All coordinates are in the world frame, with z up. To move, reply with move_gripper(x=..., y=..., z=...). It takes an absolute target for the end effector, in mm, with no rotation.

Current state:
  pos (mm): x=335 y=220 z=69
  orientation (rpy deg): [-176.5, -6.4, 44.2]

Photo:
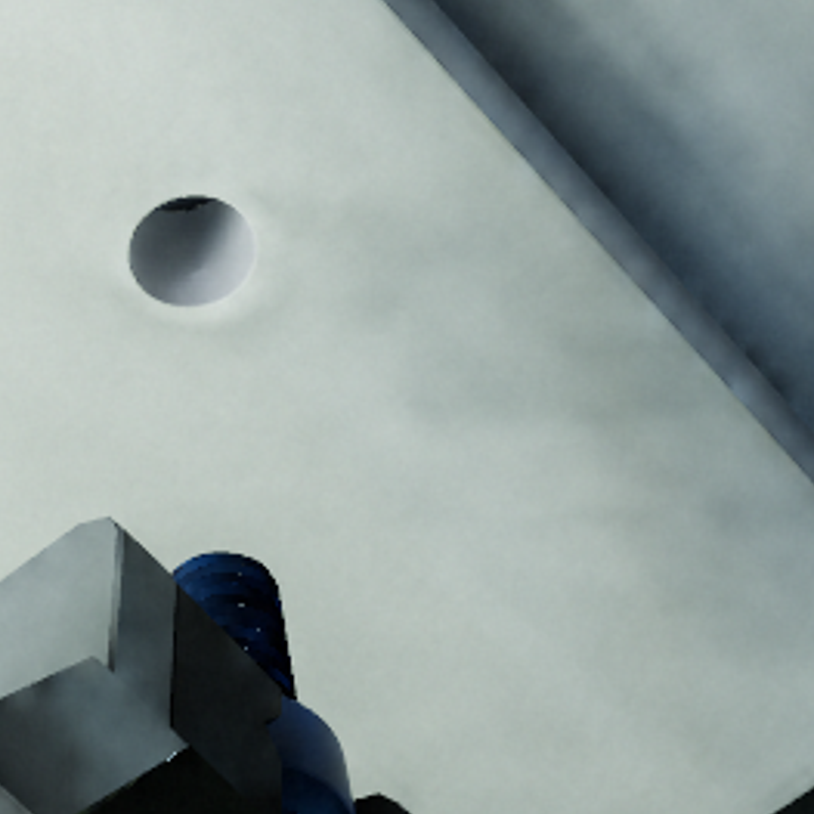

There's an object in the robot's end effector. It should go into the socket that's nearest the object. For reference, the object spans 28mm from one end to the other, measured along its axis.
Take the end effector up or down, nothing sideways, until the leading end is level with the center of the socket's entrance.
move_gripper(x=335, y=220, z=39)
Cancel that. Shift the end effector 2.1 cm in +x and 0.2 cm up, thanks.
move_gripper(x=356, y=220, z=71)
